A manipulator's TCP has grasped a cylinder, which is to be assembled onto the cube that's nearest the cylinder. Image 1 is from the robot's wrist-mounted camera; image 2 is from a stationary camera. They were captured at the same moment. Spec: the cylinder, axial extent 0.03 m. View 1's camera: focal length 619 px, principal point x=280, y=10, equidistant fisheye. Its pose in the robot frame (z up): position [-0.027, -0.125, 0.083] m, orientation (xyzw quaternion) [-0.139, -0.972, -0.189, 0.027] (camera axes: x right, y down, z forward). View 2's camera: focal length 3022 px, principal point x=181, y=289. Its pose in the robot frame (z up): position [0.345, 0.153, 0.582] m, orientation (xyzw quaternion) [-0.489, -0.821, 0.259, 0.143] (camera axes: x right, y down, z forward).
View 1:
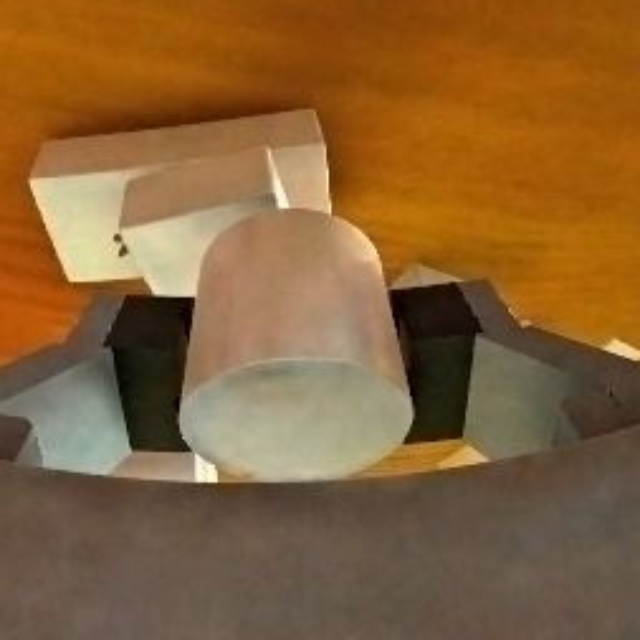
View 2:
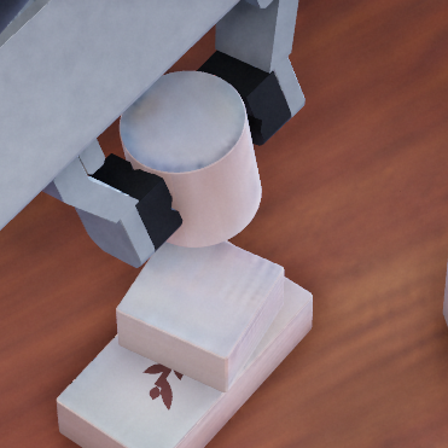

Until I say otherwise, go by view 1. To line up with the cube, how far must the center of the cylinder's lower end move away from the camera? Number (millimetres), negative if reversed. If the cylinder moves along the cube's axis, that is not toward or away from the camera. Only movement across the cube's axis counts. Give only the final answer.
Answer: 10.4
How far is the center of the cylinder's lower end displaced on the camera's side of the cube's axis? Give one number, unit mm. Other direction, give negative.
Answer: 10.4
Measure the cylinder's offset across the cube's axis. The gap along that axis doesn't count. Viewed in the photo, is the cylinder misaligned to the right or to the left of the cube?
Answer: Right
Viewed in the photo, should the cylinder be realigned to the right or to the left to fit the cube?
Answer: Left
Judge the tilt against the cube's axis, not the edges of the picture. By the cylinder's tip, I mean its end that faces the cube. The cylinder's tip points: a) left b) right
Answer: b
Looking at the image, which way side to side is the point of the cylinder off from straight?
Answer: Right
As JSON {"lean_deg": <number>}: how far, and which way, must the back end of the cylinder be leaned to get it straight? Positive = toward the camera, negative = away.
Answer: {"lean_deg": -5}
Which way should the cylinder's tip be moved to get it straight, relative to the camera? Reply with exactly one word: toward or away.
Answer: toward
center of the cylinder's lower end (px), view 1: x=290, y=279
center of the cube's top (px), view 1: x=219, y=268
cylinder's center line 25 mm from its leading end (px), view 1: x=295, y=401
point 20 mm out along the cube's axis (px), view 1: x=223, y=351
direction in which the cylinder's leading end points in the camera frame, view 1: [-0.01, -0.29, 0.96]
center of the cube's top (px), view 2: x=200, y=287
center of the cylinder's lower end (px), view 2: x=199, y=197
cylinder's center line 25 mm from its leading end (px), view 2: x=185, y=133
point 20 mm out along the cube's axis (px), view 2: x=199, y=238
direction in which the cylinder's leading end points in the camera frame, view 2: [0.14, 0.55, 0.82]
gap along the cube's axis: 14.4 mm
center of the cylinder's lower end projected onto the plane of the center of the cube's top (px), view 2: x=200, y=232
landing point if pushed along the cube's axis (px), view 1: x=280, y=222
